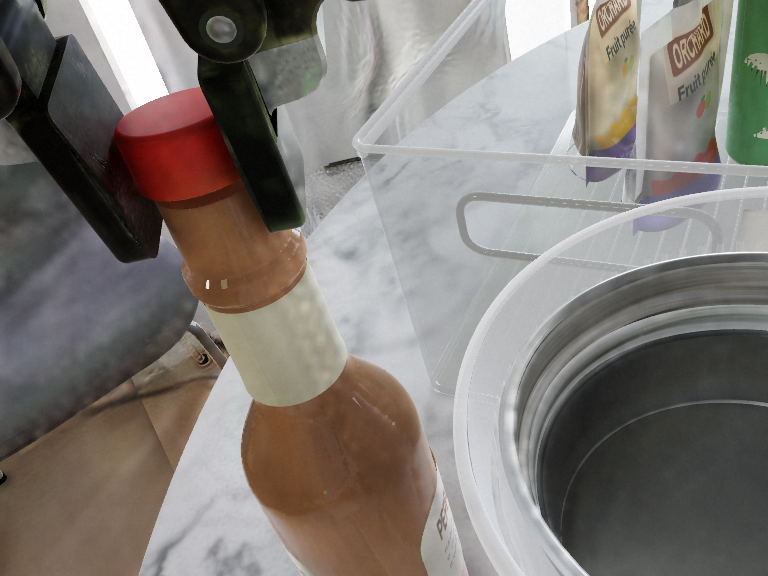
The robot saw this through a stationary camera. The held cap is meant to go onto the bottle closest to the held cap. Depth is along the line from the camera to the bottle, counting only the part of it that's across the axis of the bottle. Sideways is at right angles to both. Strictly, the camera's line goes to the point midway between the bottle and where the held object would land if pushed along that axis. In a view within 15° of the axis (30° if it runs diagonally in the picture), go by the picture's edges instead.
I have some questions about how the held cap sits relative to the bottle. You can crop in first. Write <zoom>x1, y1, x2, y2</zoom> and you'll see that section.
<zoom>90, 60, 290, 260</zoom>
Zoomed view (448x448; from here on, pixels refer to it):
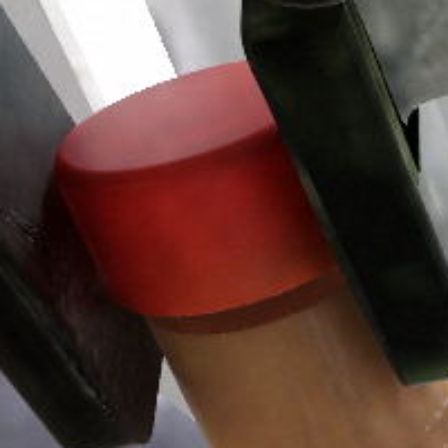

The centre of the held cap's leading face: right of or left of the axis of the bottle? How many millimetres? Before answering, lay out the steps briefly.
Bottom at (249, 244), bottle at (263, 257)
Gap along the axis ≈ 1.5 mm
Pushed straight on, it lands at (256, 259)
Its miss has a component of 7.4 px left
Scale that way ≈ 11.7 px/mm
Offset = 7.4 / 11.7 = 0.6 mm
Answer: left, 0.6 mm

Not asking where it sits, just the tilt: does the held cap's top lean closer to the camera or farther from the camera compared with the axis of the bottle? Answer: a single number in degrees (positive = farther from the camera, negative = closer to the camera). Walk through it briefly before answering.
If it were straight, the held cap would be seen about 64° from end-on
It's seen about 69° from end-on
Its top leans 69 - 64 = 5° farther from the camera, so its bottom points closer to the camera
Answer: 5
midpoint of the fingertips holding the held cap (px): (288, 337)
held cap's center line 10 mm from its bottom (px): (209, 135)
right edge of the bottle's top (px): (385, 209)
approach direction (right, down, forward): [0.21, 0.74, 0.63]
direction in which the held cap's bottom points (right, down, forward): [0.19, 0.81, 0.56]
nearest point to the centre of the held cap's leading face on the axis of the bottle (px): (257, 243)
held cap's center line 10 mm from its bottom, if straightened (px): (204, 141)
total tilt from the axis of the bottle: 6°
